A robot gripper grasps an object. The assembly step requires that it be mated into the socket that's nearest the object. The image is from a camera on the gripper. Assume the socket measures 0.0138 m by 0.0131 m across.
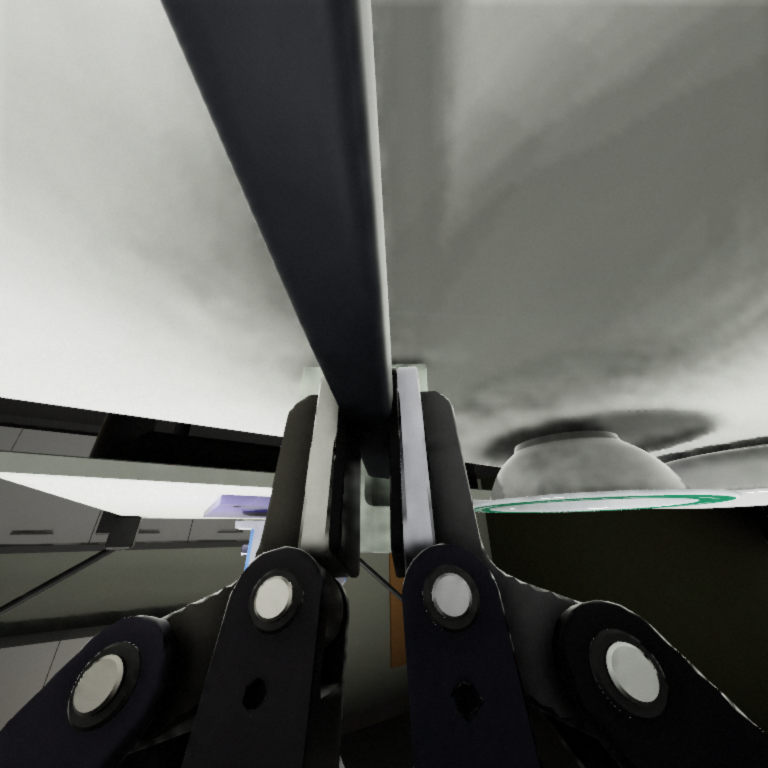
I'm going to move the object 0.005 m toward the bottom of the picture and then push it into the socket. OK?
No. Swing the object's back end 5° toward the bottom of the picture, pivoting on its leading end. Roll it 5° anticlockwise, as seen from its back end. Then make that move, and guide it straight in.
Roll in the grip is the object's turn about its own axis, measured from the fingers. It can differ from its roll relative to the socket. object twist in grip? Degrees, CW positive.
+8°
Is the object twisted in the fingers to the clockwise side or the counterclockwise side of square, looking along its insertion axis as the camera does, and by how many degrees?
the clockwise side, 8 degrees
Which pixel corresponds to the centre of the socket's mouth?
[384, 486]
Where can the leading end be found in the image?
[382, 465]
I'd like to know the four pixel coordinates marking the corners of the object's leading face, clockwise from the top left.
[370, 451], [397, 453], [394, 480], [366, 477]
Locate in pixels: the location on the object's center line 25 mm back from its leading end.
[375, 436]
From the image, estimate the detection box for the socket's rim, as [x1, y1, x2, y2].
[364, 466, 404, 506]
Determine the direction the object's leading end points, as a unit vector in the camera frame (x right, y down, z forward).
[0.07, 0.53, 0.85]
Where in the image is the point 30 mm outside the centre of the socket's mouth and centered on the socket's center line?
[374, 470]
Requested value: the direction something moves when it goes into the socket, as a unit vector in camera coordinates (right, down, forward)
[0.09, 0.44, 0.89]
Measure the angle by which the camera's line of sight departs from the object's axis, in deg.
17°
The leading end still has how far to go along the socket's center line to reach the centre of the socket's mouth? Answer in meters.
Can't tell exactly from nearly end-on: roughly 0.001 to 0.012 m. A look from the side would settle it.
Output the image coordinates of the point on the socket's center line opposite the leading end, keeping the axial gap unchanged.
[381, 481]
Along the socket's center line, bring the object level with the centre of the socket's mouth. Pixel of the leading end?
[384, 471]
